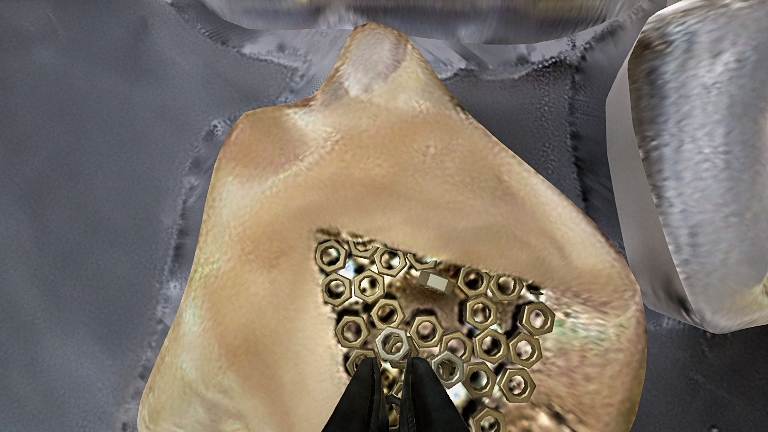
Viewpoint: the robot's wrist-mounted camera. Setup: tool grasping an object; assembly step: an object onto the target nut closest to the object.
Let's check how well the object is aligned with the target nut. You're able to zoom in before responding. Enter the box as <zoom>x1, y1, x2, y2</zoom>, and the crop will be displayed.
<zoom>310, 302, 440, 432</zoom>
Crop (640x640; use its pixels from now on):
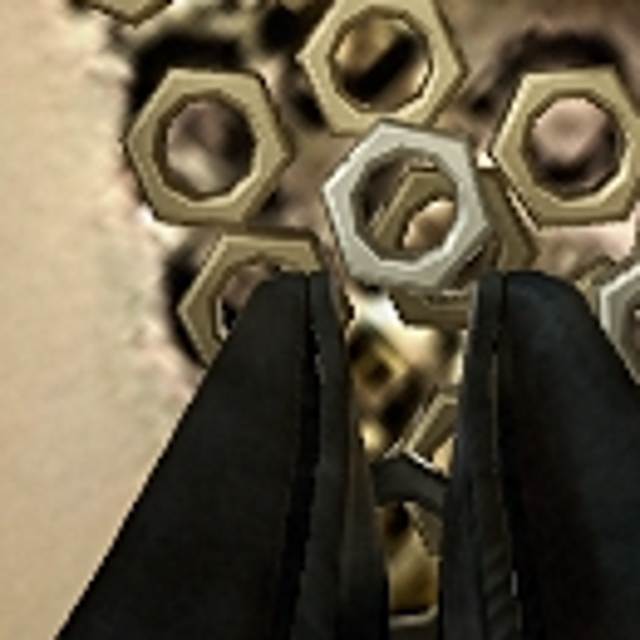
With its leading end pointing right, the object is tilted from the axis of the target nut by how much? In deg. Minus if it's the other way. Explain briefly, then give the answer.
Leading end at (401, 557)
10 mm back along its center line: (400, 578)
If it were straight, that would be at (406, 614)
The difference has a component of 5.4 px left
At about 25.36 px/mm, that's 5.4 / 25.36 = 0.2 mm
Its rear end leans asin(0.2 / 10) = 1° that way, so its leading end points right
So: 1
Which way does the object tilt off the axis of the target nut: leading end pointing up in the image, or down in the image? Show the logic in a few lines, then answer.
Leading end at (401, 557)
10 mm back along its center line: (400, 578)
If it were straight, that would be at (406, 614)
The difference has a component of 35.3 px up in the image
At about 27.02 px/mm, that's 35.3 / 27.02 = 1.3 mm
Its rear end leans asin(1.3 / 10) = 7° that way, so its leading end points down in the image
So: down
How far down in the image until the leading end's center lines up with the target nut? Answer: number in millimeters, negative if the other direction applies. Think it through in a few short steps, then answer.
Leading end at (401, 557), target nut at (480, 478)
Gap along the axis ≈ 15.2 mm
Pushed straight on, it lands at (396, 488)
Its miss has a component of 9.8 px down in the image
Scale that way ≈ 21.09 px/mm
Offset = 9.8 / 21.09 = 0.5 mm
So: -0.5
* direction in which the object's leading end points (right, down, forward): [0.02, 0.32, 0.95]
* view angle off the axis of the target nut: 11 degrees
